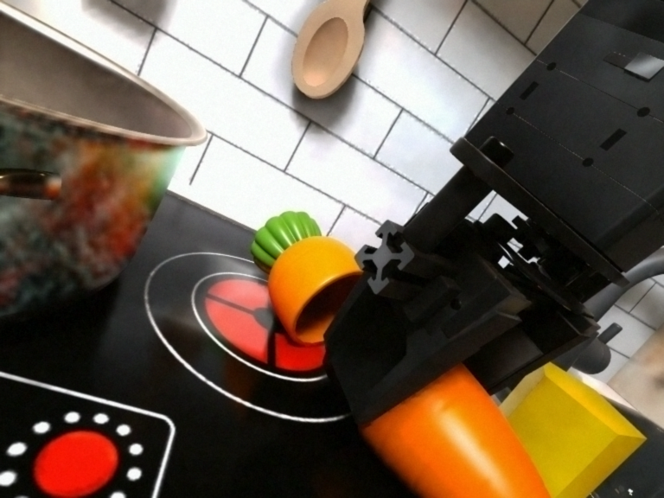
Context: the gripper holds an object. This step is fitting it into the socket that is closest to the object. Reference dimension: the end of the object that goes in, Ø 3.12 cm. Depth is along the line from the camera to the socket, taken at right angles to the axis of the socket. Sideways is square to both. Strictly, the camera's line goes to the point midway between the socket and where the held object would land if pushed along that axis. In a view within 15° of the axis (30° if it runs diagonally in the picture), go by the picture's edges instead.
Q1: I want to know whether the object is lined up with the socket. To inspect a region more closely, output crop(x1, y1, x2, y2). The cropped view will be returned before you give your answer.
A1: crop(190, 98, 590, 498)
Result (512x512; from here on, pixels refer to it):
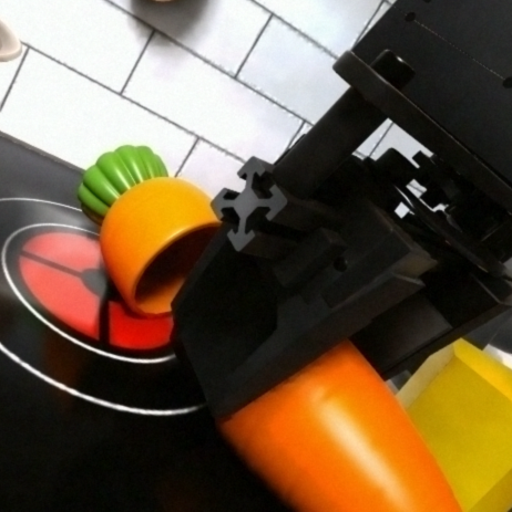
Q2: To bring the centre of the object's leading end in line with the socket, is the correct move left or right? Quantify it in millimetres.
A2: 0.2 mm left
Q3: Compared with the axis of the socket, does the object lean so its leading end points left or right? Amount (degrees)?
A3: 4 degrees left
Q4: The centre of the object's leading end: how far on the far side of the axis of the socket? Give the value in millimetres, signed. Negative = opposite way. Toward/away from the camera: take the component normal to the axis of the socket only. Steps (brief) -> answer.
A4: Leading end at (220, 313), socket at (188, 271)
Gap along the axis ≈ 13.9 mm
Pushed straight in, it lands at (192, 276)
Its miss has a component of 7.2 px away from the camera
Scale that way ≈ 1.67 px/mm
Offset = 7.2 / 1.67 = 4.3 mm
=> 4.3
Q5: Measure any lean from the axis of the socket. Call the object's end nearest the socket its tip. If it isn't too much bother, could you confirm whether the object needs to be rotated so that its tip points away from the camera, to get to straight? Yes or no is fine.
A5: No
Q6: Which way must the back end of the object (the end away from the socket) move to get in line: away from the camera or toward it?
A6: Away from the camera
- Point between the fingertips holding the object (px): (265, 364)
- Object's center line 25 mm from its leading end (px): (283, 385)
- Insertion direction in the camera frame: [-0.52, -0.62, 0.59]
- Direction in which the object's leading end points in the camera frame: [-0.52, -0.47, 0.71]
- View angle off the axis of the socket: 62 degrees
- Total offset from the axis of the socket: 4.3 mm
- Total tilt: 11 degrees
